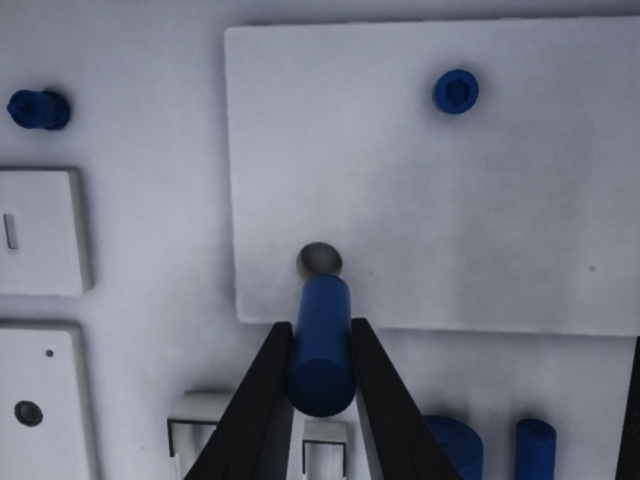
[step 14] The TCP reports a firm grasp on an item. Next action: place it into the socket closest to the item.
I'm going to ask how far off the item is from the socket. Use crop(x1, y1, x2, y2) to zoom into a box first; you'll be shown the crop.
crop(240, 190, 470, 420)
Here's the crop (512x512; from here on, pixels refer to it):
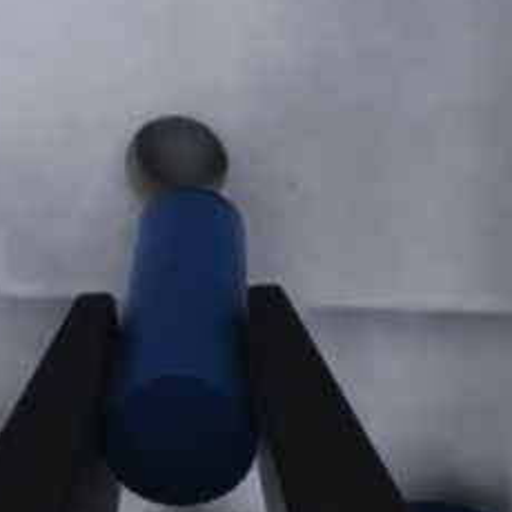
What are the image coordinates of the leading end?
(190,235)
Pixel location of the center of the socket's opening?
(175,166)
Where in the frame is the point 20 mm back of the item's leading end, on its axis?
(187,304)
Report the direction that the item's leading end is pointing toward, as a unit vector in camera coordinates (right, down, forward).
[0.04, -0.33, 0.94]
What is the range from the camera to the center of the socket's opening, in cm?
17.4 cm
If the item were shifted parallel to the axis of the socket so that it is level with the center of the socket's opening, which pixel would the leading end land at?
(201,193)
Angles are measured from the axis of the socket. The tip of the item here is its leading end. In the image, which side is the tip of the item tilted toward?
Left
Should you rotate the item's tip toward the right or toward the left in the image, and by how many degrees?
Toward the right, 5°
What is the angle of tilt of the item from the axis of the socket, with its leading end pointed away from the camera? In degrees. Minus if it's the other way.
-5
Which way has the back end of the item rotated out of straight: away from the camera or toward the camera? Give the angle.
Away from the camera, 5°
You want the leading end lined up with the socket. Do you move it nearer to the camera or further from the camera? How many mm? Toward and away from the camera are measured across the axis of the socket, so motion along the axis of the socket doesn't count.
Nearer, 3.1 mm
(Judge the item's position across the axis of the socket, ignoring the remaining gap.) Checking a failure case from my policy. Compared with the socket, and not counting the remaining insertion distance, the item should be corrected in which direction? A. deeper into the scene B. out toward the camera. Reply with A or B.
B
